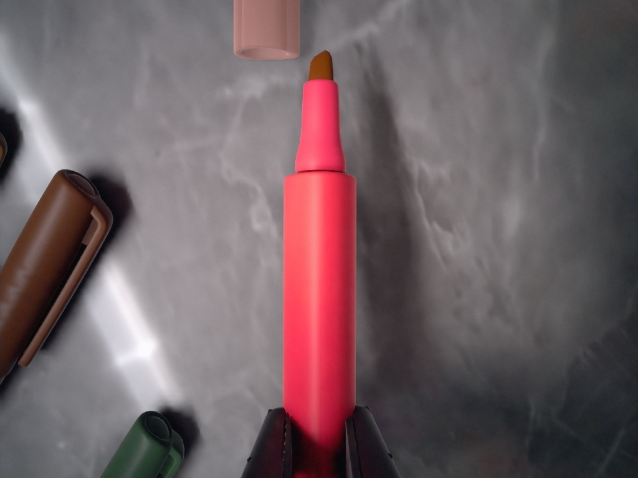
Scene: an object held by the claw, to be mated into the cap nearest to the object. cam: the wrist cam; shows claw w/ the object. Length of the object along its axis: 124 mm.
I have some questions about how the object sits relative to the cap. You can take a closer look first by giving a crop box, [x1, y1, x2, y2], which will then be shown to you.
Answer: [190, 0, 490, 300]
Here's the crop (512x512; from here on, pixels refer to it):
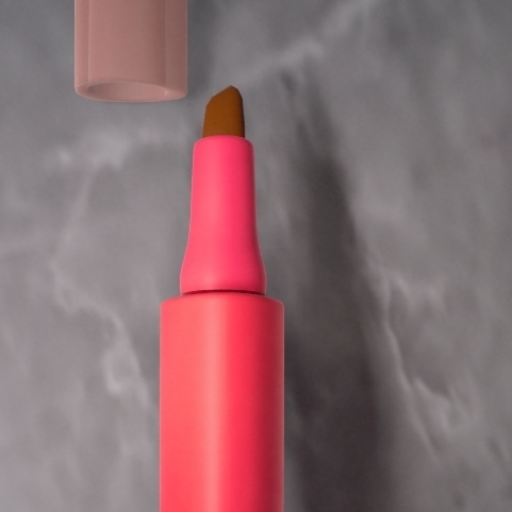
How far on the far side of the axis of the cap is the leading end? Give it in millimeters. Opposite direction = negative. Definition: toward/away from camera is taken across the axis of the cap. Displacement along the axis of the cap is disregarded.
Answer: -14.3
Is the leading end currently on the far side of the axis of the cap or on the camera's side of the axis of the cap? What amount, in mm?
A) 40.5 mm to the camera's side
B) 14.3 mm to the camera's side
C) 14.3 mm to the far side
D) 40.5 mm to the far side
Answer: B
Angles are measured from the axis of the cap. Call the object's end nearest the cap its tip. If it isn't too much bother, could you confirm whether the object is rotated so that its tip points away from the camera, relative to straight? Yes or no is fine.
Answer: Yes
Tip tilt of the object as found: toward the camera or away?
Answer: As found, the tip is tilted 10° away from the camera.
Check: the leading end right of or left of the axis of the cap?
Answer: right
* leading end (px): (227, 85)
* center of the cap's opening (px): (127, 92)
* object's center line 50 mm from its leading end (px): (225, 493)
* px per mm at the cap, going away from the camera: 1.6
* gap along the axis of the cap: 1.7 mm
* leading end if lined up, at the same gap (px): (127, 105)
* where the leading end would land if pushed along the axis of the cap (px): (227, 70)
